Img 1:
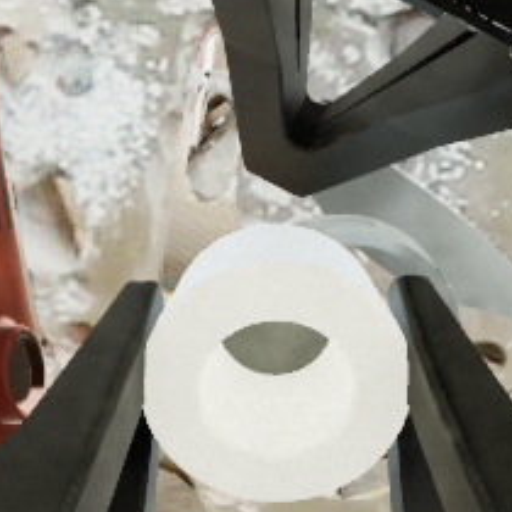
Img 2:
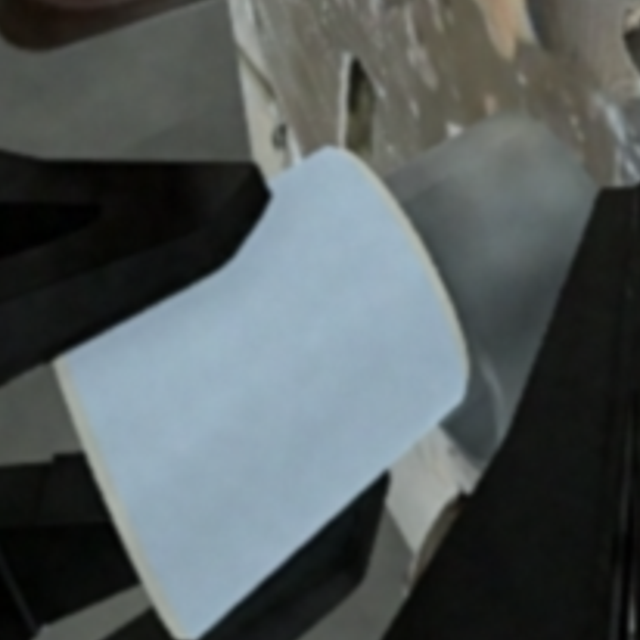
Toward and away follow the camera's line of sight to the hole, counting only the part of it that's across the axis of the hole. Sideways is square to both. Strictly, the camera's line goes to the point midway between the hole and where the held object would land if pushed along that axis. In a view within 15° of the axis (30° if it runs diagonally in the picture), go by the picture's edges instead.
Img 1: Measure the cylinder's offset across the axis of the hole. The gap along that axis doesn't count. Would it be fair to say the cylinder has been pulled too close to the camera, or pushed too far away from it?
pulled
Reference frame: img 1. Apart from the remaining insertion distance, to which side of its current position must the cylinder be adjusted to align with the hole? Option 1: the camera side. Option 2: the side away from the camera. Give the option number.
2
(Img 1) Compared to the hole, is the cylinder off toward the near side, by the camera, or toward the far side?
Toward the near side, 4.3 mm.
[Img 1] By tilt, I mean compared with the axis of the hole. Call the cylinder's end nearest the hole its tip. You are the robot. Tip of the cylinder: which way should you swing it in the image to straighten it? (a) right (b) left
a
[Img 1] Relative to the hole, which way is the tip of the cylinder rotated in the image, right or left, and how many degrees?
Left, 3 degrees
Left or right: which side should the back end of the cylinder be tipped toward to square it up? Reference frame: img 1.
Left
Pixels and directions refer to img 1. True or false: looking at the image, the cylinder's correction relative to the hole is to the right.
True
